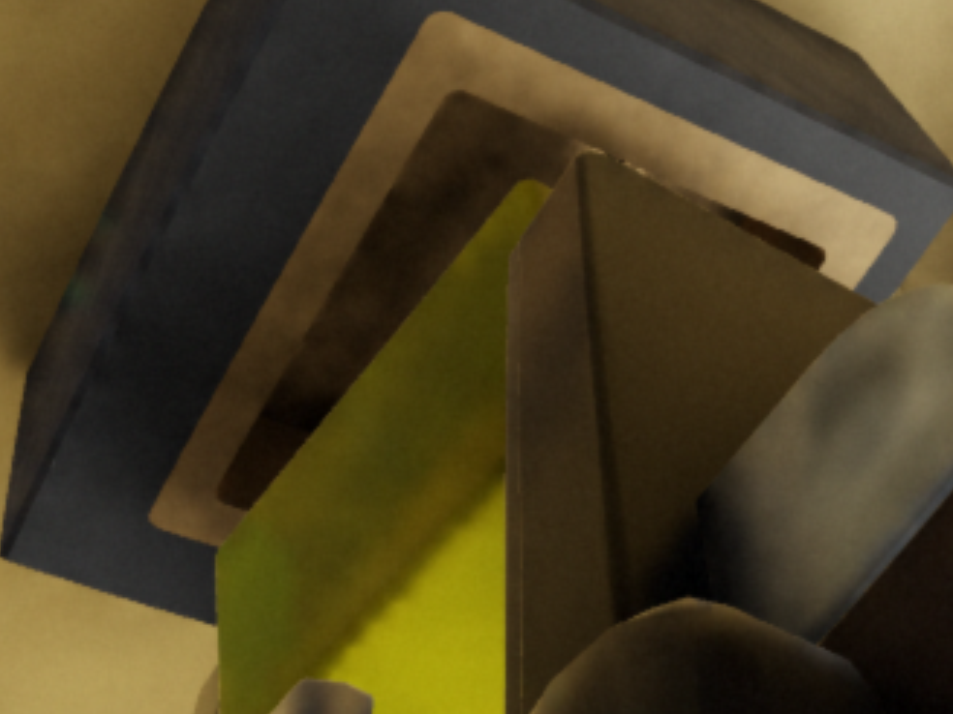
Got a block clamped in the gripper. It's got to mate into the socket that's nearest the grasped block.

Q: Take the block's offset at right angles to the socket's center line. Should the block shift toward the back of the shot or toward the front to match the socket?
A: Toward the front
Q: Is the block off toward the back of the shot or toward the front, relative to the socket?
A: Toward the back
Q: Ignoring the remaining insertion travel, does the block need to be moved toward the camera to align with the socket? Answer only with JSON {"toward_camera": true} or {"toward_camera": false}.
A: {"toward_camera": true}
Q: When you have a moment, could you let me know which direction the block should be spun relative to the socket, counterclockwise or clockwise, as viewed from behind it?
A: Counterclockwise
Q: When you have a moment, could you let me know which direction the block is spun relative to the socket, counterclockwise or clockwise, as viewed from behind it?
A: Clockwise
